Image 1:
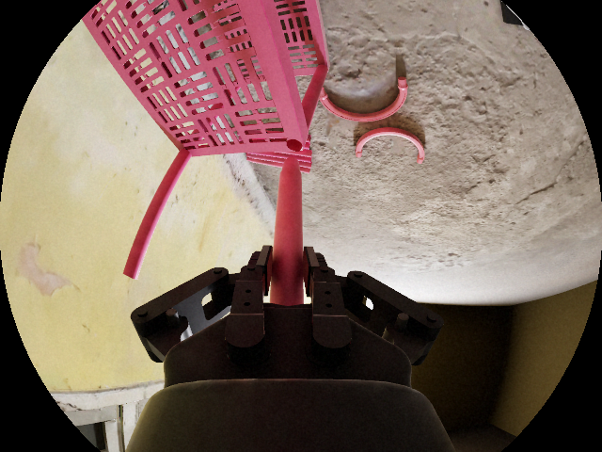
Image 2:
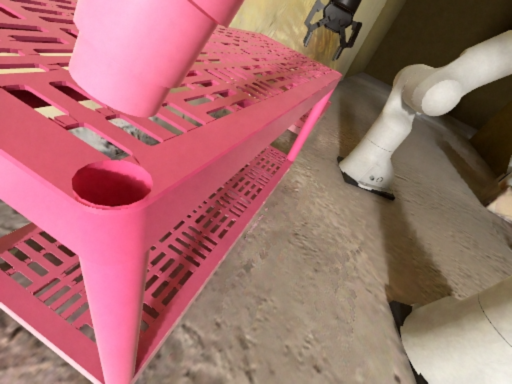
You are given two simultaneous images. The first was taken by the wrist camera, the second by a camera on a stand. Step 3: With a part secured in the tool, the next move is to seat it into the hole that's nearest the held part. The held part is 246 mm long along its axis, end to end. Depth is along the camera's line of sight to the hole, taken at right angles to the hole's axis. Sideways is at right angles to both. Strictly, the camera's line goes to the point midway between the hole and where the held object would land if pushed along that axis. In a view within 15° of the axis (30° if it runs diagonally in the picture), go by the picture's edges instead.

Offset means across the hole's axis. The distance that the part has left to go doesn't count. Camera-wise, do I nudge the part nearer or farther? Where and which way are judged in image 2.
farther
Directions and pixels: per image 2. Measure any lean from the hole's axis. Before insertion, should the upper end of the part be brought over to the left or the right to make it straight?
left
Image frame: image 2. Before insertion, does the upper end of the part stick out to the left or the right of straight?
right
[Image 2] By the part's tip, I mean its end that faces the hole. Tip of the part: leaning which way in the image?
Left
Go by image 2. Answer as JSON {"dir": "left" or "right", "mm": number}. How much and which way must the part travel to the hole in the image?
{"dir": "left", "mm": 1.1}
